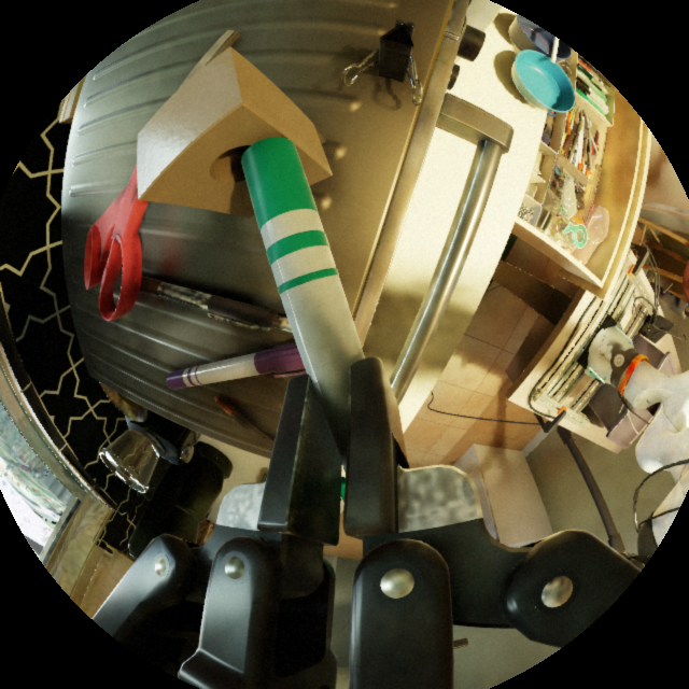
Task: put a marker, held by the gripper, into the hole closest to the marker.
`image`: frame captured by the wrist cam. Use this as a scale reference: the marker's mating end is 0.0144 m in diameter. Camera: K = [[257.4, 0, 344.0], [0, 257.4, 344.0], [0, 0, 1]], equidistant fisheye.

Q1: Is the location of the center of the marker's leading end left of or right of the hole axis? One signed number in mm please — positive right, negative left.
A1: 8

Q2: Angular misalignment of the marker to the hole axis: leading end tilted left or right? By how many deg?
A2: Left, 1°

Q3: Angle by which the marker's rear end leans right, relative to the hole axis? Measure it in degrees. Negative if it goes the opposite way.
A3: 1

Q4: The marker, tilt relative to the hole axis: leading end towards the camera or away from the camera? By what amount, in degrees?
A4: Away, 1°

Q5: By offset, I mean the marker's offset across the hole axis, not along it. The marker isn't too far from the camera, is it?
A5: No, it isn't.

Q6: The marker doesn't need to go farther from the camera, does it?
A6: Yes, it does.

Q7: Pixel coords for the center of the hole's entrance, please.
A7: (241, 165)

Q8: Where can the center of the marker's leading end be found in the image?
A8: (268, 153)

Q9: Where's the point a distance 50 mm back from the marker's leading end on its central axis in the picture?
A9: (325, 334)

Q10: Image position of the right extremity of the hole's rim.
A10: (272, 156)

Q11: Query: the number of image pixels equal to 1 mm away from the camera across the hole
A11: 2.0

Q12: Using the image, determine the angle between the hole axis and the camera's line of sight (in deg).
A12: 55°

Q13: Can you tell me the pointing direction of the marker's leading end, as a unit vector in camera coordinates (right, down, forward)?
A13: [-0.31, -0.94, -0.16]

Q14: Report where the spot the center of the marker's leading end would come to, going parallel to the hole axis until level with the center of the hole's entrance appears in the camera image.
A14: (268, 153)
